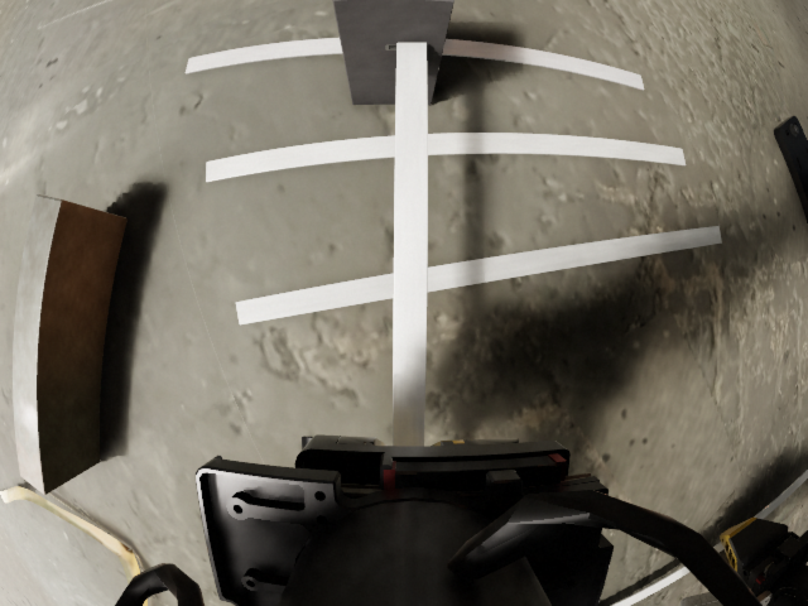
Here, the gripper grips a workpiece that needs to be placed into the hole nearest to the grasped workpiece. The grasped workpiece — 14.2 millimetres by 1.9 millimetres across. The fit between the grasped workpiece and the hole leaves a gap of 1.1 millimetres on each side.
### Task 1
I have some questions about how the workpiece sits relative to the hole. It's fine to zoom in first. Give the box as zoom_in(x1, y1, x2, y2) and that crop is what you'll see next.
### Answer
zoom_in(370, 0, 500, 130)
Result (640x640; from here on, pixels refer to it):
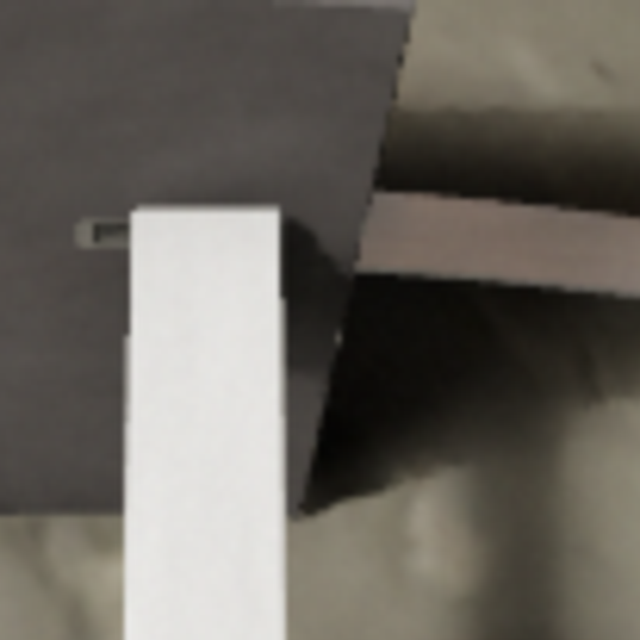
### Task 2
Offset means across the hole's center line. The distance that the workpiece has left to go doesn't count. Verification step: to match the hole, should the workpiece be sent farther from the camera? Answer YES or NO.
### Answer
YES
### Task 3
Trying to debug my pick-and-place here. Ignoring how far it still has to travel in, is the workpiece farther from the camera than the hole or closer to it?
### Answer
Closer
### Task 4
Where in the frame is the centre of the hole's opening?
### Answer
(177, 235)
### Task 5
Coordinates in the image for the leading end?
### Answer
(206, 214)
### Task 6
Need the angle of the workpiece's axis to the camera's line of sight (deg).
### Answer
55 deg
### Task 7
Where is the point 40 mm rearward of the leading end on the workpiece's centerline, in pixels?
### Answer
(205, 569)
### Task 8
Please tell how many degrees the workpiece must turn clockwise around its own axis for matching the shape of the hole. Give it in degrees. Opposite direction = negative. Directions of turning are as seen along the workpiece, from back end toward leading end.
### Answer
4
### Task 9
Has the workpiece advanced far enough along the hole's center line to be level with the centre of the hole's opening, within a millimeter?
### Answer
Yes
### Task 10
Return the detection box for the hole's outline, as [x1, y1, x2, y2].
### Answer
[94, 223, 262, 249]
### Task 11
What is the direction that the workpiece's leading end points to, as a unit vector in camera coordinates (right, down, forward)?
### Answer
[0.01, -1.00, -0.08]
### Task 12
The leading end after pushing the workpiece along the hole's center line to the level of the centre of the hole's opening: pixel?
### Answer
(206, 210)
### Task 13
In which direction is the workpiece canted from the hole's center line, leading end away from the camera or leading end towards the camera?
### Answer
Towards
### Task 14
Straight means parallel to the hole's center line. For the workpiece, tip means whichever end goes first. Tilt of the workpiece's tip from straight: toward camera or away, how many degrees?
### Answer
Toward, 3°
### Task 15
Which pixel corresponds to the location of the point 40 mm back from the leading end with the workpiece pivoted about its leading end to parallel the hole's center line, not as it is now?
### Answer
(209, 559)
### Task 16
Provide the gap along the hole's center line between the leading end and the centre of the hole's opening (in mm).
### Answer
0.6 mm
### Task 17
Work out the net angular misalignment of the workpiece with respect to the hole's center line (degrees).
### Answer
3 deg
